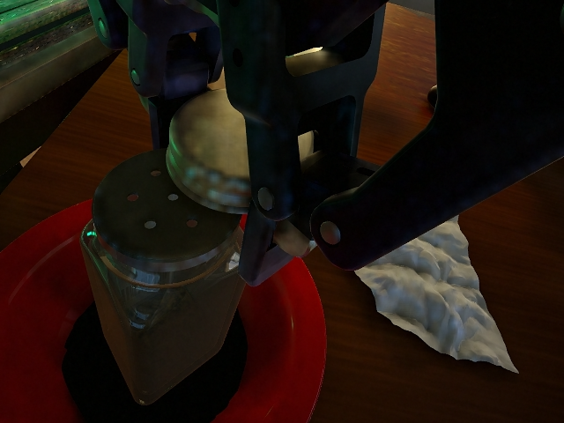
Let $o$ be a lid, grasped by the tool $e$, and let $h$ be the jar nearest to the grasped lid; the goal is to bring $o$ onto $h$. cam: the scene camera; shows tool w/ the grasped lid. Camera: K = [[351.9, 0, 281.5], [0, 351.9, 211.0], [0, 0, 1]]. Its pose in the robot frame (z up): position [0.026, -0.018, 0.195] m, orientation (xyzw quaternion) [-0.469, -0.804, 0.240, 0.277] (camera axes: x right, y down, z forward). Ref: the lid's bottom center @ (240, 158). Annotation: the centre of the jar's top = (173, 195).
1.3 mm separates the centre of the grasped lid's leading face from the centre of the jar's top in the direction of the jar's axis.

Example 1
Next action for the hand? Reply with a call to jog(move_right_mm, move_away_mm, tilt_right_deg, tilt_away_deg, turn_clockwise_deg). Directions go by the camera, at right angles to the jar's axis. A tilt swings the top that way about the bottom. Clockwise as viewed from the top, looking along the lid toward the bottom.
jog(-18.3, -17.8, 1, 0, 0)

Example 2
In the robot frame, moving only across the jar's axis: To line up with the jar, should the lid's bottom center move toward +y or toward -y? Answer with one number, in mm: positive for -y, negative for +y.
+7.5

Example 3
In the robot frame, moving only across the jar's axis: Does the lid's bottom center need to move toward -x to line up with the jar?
No

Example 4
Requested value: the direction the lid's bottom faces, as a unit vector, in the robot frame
[0.00, 0.02, -1.00]

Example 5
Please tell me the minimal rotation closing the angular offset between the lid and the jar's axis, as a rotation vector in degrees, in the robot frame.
[-1, 0, 0]

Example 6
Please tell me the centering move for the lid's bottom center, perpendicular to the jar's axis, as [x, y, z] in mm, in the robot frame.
[24.4, -7.5, 0.0]

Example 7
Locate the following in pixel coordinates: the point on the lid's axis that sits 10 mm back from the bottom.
(243, 133)

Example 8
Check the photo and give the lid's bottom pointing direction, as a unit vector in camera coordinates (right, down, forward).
[-0.20, 0.65, 0.73]

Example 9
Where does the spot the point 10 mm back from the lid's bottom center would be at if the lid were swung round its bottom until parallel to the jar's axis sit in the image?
(244, 133)

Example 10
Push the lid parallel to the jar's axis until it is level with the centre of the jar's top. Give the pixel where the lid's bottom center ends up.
(239, 161)

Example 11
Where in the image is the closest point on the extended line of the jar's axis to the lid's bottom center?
(173, 192)
